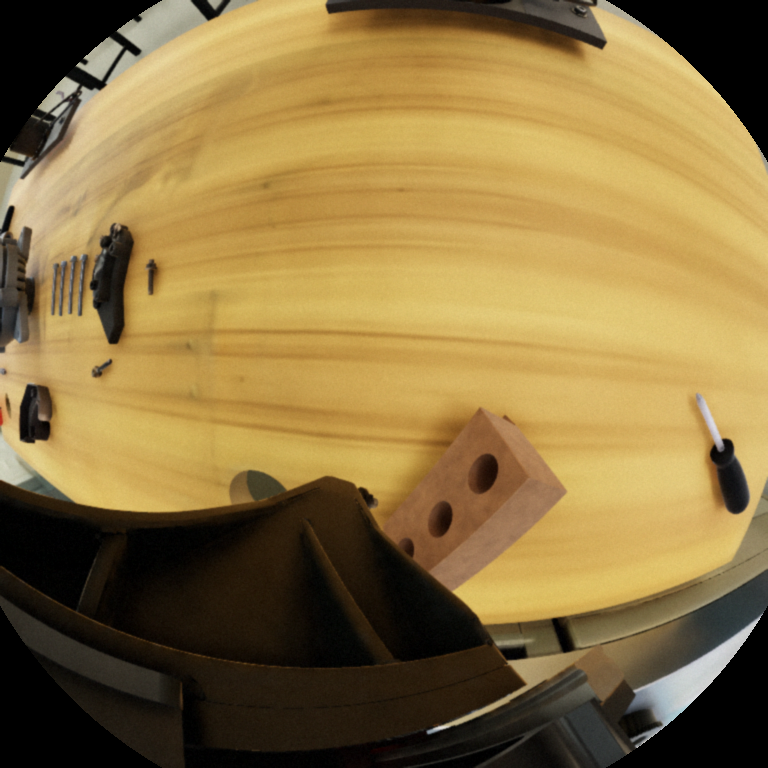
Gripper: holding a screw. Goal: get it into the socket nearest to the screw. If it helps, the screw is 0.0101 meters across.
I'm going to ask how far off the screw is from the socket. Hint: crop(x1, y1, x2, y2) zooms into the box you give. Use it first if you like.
crop(350, 450, 480, 580)
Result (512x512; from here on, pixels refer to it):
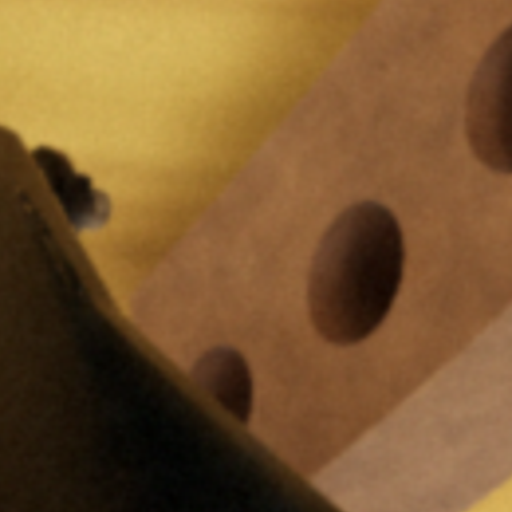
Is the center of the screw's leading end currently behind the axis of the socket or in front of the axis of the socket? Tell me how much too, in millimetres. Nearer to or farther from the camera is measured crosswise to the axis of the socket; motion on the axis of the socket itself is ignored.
Behind, 5 mm
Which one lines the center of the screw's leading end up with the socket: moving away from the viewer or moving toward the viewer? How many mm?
Toward, 5 mm
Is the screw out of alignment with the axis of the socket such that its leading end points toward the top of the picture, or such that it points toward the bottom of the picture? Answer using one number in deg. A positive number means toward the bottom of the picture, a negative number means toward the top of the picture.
-4
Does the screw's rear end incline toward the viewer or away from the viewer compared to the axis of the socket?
Toward
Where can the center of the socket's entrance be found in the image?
(353, 272)
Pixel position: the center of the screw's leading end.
(101, 210)
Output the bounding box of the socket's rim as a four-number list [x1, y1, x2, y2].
[306, 200, 404, 346]
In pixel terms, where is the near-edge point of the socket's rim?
(400, 283)
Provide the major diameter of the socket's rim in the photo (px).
149 px
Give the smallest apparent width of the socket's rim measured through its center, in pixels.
91 px
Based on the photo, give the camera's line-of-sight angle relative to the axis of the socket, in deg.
53°
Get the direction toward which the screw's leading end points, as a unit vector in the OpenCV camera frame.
[0.81, 0.36, 0.46]
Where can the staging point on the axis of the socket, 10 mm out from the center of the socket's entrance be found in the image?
(276, 254)
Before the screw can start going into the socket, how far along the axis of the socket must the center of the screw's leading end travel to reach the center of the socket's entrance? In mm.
27 mm
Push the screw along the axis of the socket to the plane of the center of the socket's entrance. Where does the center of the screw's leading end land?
(323, 269)
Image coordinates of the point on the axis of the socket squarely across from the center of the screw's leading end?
(126, 213)
